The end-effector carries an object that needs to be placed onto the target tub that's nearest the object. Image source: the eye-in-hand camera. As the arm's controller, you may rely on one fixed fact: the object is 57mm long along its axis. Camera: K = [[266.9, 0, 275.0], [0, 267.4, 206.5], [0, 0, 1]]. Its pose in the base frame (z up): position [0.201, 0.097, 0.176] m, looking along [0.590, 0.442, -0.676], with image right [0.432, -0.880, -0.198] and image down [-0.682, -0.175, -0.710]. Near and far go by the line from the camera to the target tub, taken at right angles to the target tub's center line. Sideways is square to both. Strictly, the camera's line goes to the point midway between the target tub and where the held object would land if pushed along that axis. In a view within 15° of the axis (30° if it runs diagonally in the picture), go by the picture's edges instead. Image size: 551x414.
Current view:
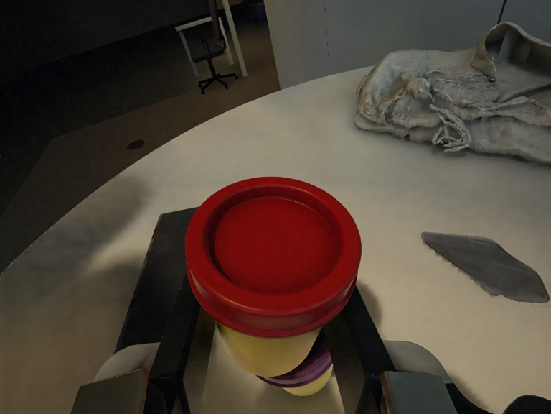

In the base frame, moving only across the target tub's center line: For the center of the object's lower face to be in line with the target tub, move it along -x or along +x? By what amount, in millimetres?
9.6 mm +x
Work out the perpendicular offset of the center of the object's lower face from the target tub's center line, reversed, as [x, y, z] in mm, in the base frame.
[9.6, 0.0, 0.0]
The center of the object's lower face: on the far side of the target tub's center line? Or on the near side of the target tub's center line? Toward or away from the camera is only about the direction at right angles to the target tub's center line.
near side
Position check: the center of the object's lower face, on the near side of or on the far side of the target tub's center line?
near side
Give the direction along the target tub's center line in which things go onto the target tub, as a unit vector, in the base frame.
[0.00, 0.00, -1.00]
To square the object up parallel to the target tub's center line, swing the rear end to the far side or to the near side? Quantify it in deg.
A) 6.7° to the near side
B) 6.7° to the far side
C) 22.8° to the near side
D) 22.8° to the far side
B
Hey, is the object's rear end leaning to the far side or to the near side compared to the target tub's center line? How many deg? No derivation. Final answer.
6.7° to the near side
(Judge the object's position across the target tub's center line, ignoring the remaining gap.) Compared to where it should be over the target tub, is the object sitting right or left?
left
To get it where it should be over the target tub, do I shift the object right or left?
right
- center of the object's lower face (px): (268, 324)
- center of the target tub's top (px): (285, 319)
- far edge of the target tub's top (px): (266, 279)
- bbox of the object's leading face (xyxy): [221, 282, 314, 377]
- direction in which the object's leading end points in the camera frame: [-0.04, 0.71, 0.70]
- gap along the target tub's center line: 16.0 mm
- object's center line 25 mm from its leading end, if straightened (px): (251, 292)
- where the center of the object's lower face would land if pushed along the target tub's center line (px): (276, 339)
